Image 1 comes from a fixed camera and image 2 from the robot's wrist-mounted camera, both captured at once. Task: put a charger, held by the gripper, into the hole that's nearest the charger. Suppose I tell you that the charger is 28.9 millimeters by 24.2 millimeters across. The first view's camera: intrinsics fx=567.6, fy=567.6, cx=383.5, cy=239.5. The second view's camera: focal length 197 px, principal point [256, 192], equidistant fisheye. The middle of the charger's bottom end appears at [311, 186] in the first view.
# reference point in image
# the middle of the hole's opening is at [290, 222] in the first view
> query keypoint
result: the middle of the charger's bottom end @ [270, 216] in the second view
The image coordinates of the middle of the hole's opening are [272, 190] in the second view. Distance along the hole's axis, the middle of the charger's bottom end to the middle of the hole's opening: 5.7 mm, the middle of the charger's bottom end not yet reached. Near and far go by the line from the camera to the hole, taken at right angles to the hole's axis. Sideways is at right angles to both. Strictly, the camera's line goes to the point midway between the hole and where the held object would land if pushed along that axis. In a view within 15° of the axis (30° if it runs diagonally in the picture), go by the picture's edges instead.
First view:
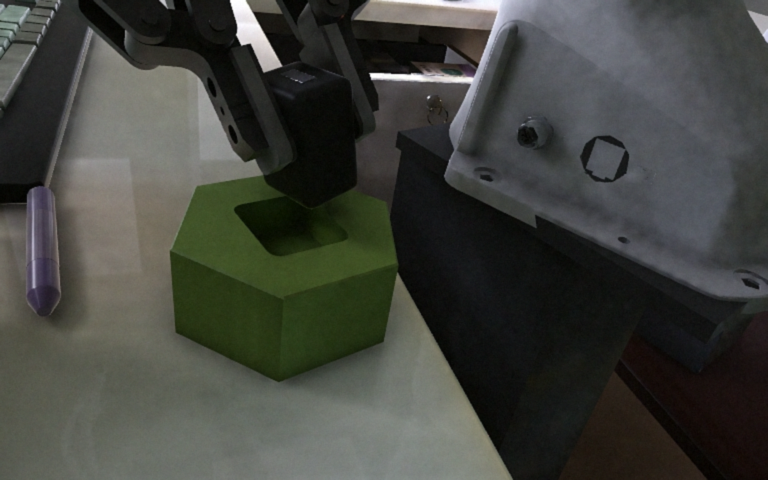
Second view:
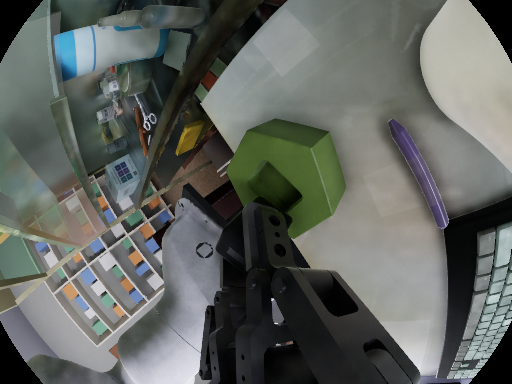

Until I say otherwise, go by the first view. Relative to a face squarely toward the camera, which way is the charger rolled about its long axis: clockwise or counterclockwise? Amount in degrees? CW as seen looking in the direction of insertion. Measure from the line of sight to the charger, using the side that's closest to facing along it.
36° counterclockwise
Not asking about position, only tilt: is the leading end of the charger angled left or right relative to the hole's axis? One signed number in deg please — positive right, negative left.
10
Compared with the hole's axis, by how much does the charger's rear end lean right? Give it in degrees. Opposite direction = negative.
-10
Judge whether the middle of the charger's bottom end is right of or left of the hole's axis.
right
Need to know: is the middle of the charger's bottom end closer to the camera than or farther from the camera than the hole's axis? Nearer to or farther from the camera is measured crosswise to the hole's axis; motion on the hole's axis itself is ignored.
farther
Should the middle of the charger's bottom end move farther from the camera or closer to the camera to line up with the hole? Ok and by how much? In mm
16.5 mm closer
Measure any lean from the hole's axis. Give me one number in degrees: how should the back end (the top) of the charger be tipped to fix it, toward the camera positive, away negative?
-3°
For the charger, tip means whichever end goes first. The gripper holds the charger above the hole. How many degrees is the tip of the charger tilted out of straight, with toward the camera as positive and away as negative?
-3°
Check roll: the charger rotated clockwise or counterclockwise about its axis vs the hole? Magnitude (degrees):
10° counterclockwise
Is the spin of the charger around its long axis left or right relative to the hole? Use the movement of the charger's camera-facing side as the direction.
right
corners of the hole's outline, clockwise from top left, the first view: [229, 206], [305, 192], [353, 238], [273, 258]
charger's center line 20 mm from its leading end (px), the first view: [305, 137]
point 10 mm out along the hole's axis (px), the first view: [292, 197]
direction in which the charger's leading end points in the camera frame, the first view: [0.03, 0.80, 0.60]
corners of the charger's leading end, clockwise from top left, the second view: [260, 193], [294, 217], [278, 237], [247, 215]
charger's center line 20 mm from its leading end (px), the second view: [256, 233]
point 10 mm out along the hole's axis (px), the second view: [264, 198]
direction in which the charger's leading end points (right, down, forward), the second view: [0.46, -0.42, 0.78]
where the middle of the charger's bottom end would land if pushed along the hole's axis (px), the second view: [274, 211]
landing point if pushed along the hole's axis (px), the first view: [310, 200]
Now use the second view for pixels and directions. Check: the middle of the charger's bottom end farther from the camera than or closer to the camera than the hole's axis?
farther
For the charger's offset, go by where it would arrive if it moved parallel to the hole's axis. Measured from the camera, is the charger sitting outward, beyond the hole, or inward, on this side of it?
Outward
